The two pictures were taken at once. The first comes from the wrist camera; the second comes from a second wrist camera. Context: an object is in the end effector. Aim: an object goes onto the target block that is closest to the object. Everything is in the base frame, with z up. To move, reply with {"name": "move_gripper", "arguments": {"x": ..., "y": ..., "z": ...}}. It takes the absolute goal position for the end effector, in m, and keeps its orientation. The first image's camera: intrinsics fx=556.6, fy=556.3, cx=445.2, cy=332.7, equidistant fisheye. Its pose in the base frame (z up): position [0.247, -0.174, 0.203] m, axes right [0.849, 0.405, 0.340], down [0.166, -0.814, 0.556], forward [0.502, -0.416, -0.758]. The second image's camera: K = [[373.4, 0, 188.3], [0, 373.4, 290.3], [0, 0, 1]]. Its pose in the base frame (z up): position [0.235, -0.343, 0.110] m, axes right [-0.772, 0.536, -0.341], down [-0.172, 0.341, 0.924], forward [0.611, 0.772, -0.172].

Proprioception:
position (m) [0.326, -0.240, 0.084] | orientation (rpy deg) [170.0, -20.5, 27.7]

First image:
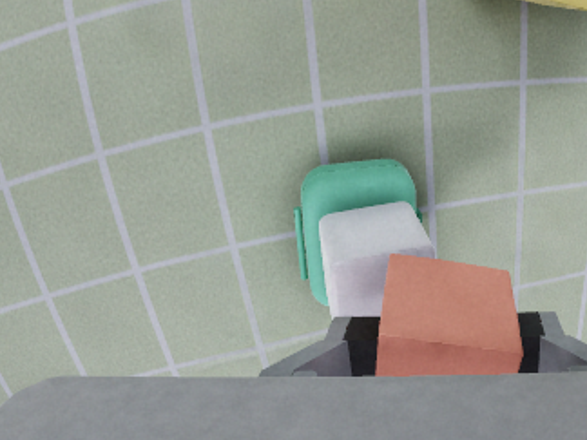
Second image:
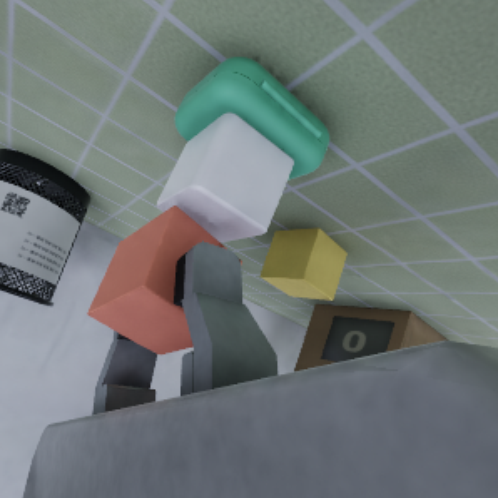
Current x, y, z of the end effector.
[0.326, -0.240, 0.084]
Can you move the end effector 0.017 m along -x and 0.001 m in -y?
{"name": "move_gripper", "arguments": {"x": 0.309, "y": -0.241, "z": 0.084}}
